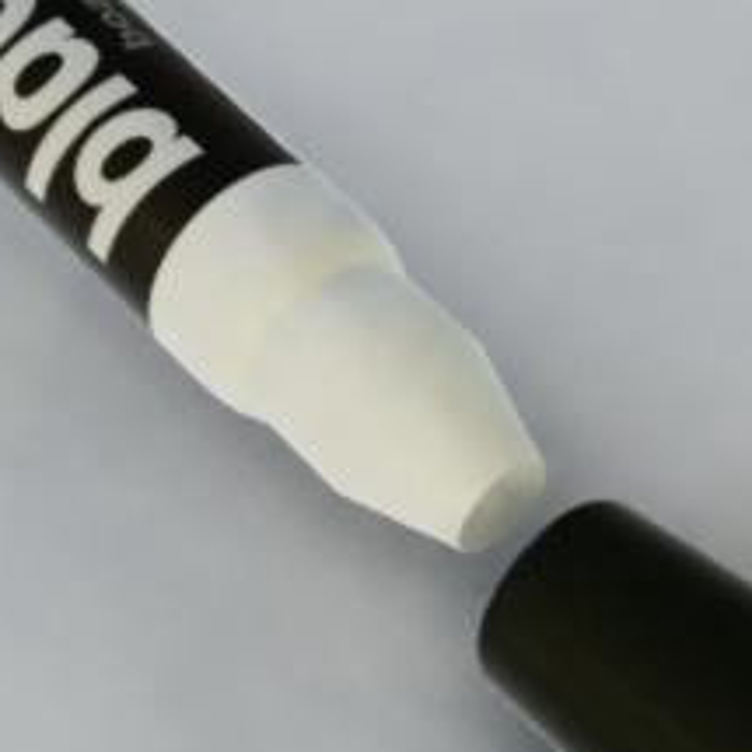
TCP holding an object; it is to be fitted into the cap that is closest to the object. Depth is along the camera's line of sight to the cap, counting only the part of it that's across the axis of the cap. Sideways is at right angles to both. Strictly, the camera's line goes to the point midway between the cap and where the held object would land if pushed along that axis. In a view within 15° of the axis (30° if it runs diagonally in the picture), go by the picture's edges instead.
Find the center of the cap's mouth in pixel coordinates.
(559, 595)
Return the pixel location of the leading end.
(503, 507)
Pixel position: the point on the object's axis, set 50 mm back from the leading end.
(76, 102)
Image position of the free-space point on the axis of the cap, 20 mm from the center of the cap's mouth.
(365, 444)
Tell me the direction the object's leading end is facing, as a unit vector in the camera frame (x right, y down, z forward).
[0.64, 0.62, -0.45]
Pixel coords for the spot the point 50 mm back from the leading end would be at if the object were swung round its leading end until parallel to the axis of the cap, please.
(76, 185)
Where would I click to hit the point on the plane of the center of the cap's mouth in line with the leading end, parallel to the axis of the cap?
(562, 552)
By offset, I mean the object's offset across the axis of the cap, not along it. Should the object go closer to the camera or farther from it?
Farther
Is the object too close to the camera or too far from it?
Too close
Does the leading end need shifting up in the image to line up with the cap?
No
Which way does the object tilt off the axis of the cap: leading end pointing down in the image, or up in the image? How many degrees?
Down, 6°
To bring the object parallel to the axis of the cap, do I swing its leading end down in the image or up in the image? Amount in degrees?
Up, 6°
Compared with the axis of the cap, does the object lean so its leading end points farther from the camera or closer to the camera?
Farther
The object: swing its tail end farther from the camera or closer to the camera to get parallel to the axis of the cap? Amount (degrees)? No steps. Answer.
Farther, 7°
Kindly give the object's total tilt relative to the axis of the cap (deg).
9°
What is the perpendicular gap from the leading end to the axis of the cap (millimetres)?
4.1 mm
